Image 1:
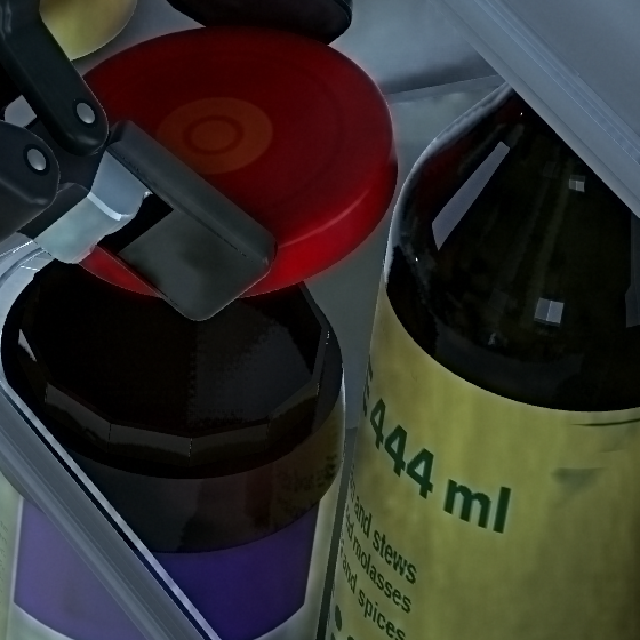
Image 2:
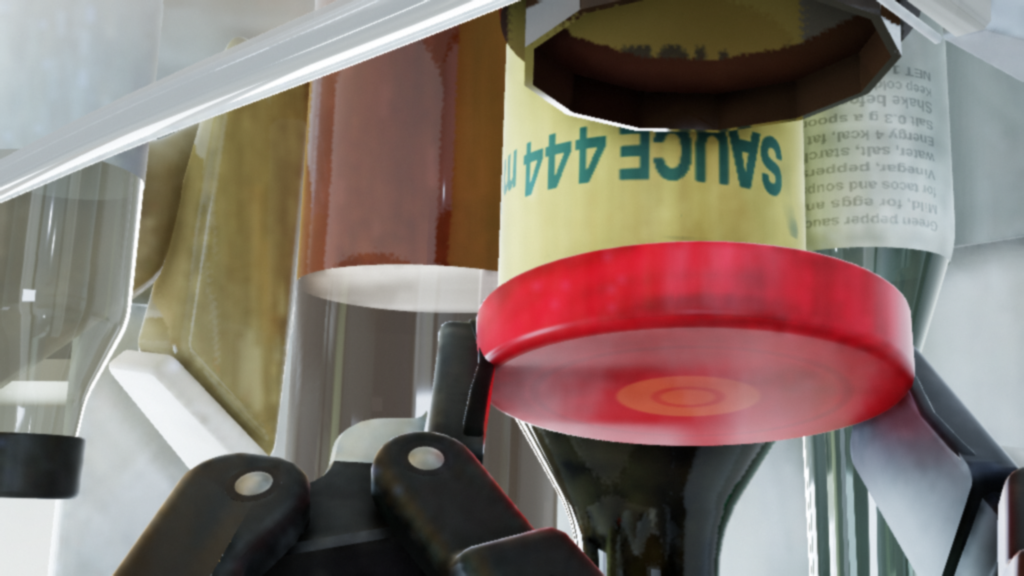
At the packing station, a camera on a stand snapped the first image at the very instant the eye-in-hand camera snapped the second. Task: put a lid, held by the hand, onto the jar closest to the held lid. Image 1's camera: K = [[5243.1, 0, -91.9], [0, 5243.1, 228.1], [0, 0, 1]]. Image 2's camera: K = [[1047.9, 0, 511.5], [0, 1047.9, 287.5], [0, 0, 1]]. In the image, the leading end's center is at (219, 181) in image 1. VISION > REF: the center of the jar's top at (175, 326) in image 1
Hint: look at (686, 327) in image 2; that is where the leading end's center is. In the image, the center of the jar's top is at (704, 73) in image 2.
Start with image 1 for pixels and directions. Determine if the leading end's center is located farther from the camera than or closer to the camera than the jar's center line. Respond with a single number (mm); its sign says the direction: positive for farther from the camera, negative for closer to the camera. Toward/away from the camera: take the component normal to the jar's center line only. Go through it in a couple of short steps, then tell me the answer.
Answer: Image 1: leading end at (219, 181), jar at (175, 326)
Image 2: leading end at (686, 327), jar at (704, 73)
Let g be the gap along the axis, d the offset away from image 1's camera, and s the offset to the right in image 1
s ≈ 3.9 mm
In image 1 it looks 26.9 mm out along the axis: 0.73 g + 0.68 d = 26.9
In image 2 it looks -3.0 mm across the axis (right is positive): 0.99 d - 0.12 s = -3.0
Solving: g = 39.2 mm, d = -2.6 mm
=> -2.6
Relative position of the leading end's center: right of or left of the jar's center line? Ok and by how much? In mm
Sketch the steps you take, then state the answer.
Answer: Leading end at (219, 181), jar at (175, 326)
Gap along the axis ≈ 39.3 mm
Pushed straight on, it lands at (194, 339)
Its miss has a component of 21.1 px right
Scale that way ≈ 5.43 px/mm
Offset = 21.1 / 5.43 = 3.9 mm
=> 3.9 mm right
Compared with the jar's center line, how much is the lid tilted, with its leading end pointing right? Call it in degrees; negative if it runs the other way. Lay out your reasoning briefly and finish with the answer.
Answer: Leading end at (219, 181)
10 mm back along its center line: (214, 139)
If it were straight, that would be at (225, 140)
The difference has a component of 11.7 px left
At about 5.63 px/mm, that's 11.7 / 5.63 = 2.1 mm
Its back end leans asin(2.1 / 10) = 12° that way, so its leading end points right
=> 12
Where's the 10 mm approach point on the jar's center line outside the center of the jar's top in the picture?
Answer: (181, 287)
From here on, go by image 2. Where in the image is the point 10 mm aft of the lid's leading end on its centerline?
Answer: (687, 390)
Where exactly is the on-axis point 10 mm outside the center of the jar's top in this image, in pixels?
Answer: (704, 135)
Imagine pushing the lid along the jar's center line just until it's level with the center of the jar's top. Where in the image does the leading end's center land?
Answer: (684, 82)
